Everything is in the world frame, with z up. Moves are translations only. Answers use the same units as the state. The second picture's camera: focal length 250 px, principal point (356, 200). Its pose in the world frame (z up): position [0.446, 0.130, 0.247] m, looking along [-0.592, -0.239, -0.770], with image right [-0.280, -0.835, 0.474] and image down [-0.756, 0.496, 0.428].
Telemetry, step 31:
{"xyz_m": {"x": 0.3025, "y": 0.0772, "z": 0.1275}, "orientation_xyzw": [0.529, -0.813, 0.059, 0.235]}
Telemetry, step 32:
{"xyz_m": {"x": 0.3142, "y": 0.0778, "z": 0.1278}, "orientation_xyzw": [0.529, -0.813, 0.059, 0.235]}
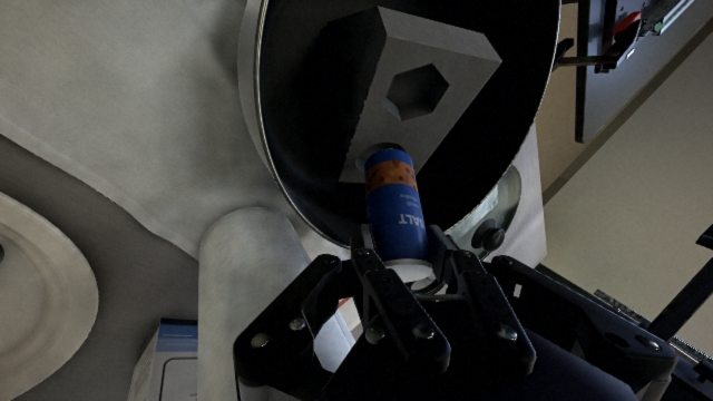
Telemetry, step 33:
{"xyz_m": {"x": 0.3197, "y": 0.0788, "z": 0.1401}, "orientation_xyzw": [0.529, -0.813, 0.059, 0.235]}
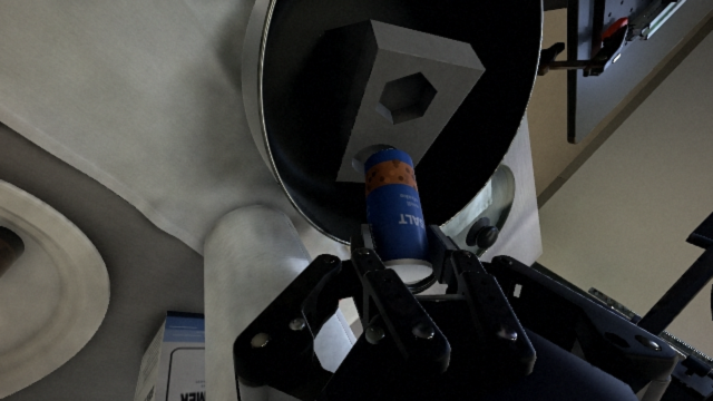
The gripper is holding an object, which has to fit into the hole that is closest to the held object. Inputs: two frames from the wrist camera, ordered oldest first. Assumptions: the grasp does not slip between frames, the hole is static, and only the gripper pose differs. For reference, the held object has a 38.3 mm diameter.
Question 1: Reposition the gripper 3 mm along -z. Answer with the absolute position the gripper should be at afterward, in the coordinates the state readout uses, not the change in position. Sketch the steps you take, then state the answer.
Now at {"x": 0.3197, "y": 0.0788, "z": 0.1401}
Move by {"x": 0.0000, "y": 0.0000, "z": -0.0030}
x: 0.3197 + 0.0000 = 0.3197
y: 0.0788 + 0.0000 = 0.0788
z: 0.1401 - 0.0030 = 0.1371
Answer: {"x": 0.3197, "y": 0.0788, "z": 0.1371}

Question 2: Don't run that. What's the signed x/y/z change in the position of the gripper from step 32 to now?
{"x": 0.0055, "y": 0.0010, "z": 0.0123}
